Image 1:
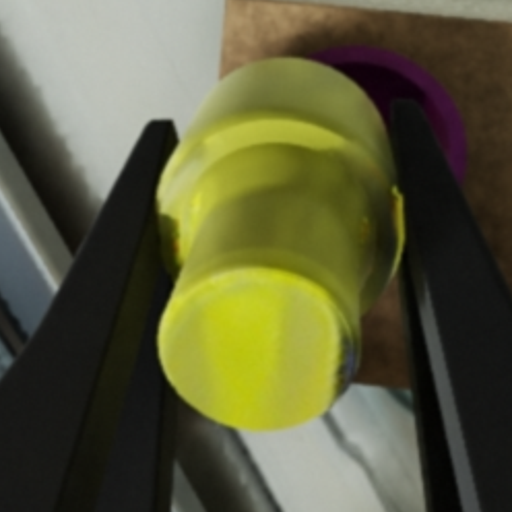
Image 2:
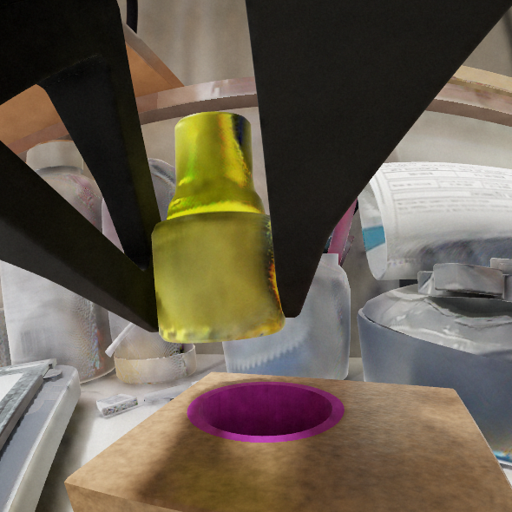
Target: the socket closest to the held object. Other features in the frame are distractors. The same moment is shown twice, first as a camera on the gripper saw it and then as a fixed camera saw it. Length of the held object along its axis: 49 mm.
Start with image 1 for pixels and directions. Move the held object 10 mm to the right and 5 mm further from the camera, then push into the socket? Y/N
Yes. It's already straight, so go ahead.
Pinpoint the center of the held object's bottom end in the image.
(288, 157)
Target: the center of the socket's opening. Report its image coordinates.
(356, 155)
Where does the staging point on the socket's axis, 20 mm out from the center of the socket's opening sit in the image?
(364, 206)
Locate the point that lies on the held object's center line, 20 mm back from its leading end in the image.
(279, 216)
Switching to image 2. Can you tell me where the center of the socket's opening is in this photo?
(264, 405)
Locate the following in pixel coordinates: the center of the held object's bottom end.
(222, 331)
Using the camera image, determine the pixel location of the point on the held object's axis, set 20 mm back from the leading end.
(216, 242)
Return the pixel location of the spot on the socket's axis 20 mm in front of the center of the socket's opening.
(262, 313)
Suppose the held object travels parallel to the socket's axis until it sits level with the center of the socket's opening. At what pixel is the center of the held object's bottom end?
(225, 396)
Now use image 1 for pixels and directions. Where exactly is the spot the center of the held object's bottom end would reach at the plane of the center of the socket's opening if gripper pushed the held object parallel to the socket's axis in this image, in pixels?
(291, 124)
